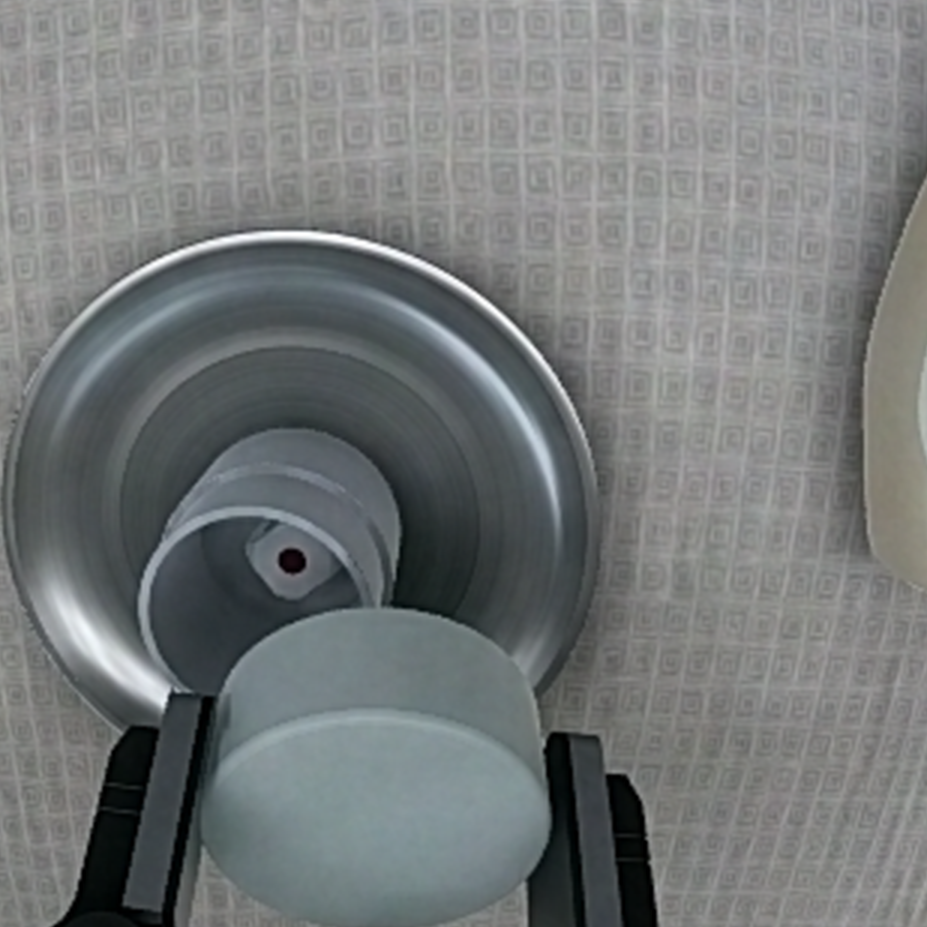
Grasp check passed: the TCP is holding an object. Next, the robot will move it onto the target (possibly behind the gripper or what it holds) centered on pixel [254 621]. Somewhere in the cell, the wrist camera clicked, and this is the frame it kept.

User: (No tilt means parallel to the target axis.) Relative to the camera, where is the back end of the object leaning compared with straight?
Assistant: Away from the camera

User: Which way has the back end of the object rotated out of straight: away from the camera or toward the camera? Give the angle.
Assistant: Away from the camera, 14°

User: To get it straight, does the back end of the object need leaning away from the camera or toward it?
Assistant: Toward the camera

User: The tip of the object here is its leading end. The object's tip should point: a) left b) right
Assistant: b

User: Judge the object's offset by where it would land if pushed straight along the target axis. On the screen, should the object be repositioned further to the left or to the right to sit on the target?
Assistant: It should be repositioned further to the left.

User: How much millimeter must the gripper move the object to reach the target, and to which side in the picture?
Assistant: 26 mm to the left
